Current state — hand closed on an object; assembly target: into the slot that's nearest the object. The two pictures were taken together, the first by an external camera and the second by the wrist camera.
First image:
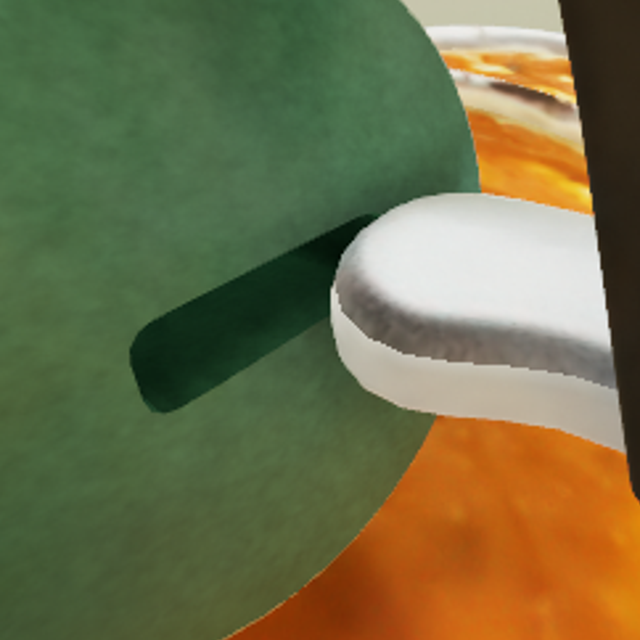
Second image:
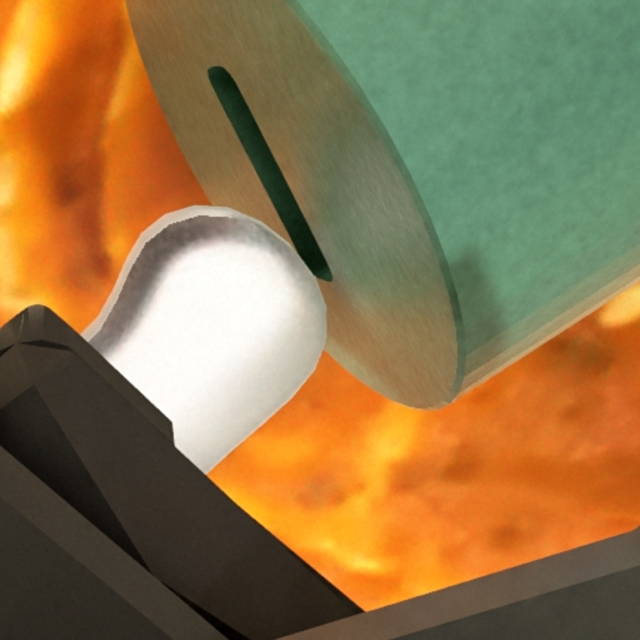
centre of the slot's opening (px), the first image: [285, 298]
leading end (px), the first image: [365, 248]
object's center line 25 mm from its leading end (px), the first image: [528, 304]
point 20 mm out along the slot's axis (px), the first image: [392, 341]
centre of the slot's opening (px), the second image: [271, 177]
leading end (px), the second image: [297, 253]
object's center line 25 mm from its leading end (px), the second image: [185, 344]
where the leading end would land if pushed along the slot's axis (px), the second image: [310, 245]
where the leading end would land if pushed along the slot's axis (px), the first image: [352, 244]
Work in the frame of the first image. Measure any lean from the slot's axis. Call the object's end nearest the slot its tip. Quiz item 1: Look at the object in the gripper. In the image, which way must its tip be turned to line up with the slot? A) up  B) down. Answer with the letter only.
B
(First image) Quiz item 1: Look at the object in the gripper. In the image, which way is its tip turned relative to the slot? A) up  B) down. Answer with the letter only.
A
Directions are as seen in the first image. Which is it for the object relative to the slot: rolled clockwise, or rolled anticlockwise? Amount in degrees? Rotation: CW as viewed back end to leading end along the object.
anticlockwise, 0.9°
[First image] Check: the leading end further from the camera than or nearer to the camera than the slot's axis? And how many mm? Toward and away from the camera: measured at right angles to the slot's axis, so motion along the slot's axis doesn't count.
further, 9.0 mm
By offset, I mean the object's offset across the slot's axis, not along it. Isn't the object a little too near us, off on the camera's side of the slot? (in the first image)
No
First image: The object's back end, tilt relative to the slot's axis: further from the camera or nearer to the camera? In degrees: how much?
further, 15.9°
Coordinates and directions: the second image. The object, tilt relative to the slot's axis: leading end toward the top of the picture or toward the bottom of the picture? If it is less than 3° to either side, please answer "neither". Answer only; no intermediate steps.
up
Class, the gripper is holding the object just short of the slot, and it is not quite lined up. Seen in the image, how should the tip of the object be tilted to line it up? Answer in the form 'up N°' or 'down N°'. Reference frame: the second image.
down 6.9°
